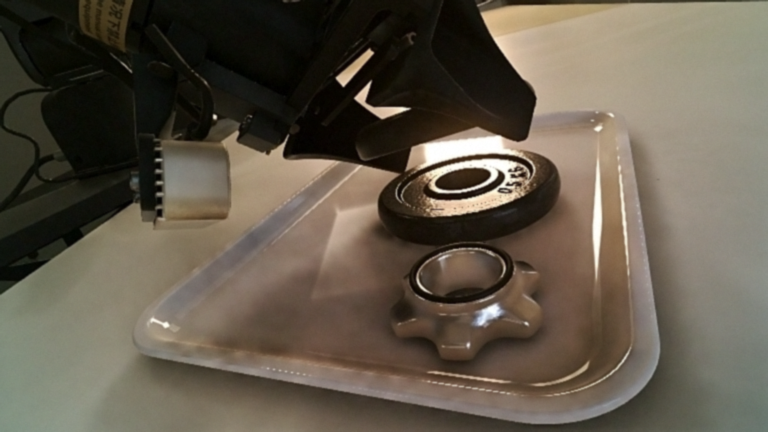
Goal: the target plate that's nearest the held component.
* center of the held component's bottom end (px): (446, 135)
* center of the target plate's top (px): (463, 177)
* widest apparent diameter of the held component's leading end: 182 px
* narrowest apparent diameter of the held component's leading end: 1 px
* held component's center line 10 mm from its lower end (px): (441, 117)
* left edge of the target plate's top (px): (380, 193)
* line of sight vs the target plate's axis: 69 degrees
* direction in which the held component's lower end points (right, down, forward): [0.29, 0.95, 0.14]
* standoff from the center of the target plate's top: 20.5 mm
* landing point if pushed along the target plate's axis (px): (452, 172)
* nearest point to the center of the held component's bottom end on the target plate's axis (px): (456, 139)
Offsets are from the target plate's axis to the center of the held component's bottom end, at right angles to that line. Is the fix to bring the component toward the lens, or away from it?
Toward the lens, 11.2 mm.
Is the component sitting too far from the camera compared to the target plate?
Yes
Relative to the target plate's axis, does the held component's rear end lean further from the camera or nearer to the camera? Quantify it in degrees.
further, 15 degrees
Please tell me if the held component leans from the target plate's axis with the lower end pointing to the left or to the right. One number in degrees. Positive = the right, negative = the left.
5
